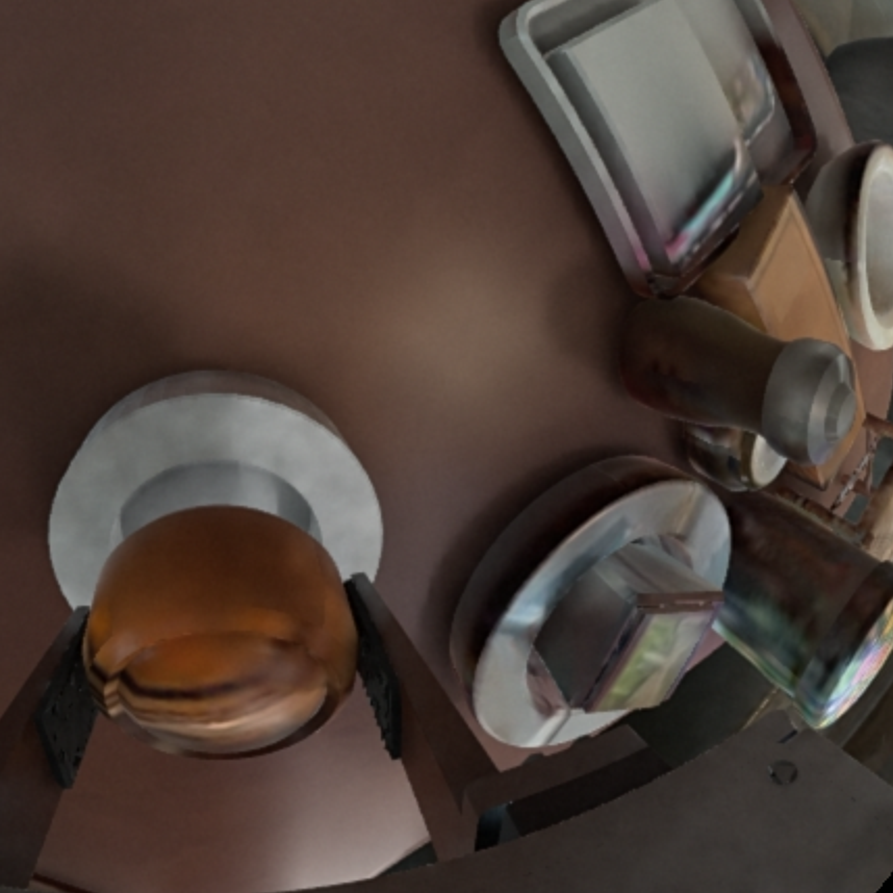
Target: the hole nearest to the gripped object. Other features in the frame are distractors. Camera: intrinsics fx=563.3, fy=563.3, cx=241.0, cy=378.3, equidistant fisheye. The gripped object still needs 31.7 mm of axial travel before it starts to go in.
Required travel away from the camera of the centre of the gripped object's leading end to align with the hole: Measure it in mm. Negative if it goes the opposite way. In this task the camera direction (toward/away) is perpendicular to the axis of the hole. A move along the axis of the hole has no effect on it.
7.7

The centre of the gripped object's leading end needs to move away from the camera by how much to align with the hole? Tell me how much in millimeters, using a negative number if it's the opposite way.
7.7

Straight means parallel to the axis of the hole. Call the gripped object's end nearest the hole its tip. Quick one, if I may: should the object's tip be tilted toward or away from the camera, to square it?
Away

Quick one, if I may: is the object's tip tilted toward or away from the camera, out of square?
Toward

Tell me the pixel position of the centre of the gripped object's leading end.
[219, 593]

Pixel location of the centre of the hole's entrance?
[216, 558]

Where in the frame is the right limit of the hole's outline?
[322, 553]

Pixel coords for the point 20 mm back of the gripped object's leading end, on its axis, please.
[220, 646]

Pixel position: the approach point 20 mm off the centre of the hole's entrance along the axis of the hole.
[217, 592]

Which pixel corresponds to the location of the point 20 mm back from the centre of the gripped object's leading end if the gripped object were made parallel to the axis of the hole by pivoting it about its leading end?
[221, 638]

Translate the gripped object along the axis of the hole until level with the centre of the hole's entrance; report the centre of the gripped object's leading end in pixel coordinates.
[217, 538]
